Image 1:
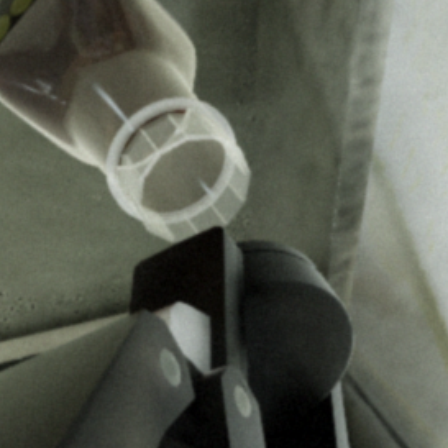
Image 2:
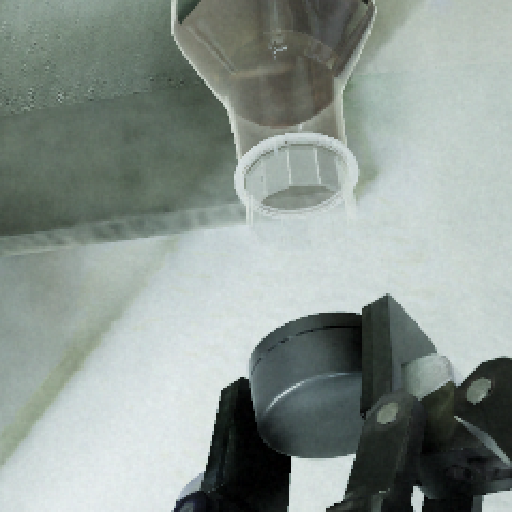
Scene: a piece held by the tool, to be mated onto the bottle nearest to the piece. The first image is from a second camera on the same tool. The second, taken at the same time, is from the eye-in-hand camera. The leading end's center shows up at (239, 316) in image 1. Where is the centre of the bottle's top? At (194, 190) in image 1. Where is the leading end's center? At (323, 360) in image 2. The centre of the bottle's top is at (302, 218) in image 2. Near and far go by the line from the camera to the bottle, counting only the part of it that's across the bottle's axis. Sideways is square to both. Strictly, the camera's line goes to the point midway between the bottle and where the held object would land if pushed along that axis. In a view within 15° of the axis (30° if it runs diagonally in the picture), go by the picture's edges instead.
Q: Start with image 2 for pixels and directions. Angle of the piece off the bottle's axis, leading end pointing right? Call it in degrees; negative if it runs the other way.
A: -4
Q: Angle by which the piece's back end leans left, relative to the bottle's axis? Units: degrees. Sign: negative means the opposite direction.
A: -4
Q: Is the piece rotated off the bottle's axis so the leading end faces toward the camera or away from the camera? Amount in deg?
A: 6° away
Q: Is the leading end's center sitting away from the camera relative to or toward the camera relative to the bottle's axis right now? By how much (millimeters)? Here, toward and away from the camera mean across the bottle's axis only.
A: 11.1 mm toward
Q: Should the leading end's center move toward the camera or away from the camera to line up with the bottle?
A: Away
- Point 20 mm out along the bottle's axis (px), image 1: (223, 227)
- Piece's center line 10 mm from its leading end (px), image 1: (254, 342)
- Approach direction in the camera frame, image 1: [-0.44, -0.56, 0.71]
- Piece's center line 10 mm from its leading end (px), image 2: (330, 393)
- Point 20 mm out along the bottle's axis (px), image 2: (309, 272)
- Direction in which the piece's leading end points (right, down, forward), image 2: [-0.17, -0.71, 0.69]
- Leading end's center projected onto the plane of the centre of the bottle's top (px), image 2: (299, 195)
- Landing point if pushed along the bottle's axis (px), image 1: (155, 197)
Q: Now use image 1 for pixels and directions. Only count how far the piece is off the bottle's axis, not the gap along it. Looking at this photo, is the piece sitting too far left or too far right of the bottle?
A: It's sitting too far left.
